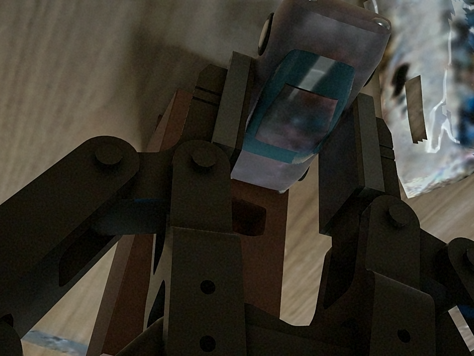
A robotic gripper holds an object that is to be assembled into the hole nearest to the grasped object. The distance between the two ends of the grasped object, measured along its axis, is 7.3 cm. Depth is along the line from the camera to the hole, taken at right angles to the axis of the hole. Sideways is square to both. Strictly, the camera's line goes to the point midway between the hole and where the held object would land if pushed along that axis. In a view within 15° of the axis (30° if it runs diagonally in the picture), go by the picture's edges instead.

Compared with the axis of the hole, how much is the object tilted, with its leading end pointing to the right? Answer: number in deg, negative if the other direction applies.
9
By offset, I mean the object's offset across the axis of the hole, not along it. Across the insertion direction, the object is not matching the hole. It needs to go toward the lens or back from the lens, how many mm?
Toward the lens, 8.6 mm.
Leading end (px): (250, 180)
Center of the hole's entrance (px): (227, 211)
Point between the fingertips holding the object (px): (289, 111)
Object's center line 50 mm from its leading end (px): (306, 74)
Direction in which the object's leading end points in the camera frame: [-0.28, 0.57, 0.78]
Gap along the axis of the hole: 10.6 mm
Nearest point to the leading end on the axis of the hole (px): (240, 197)
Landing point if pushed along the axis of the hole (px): (237, 194)
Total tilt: 9°
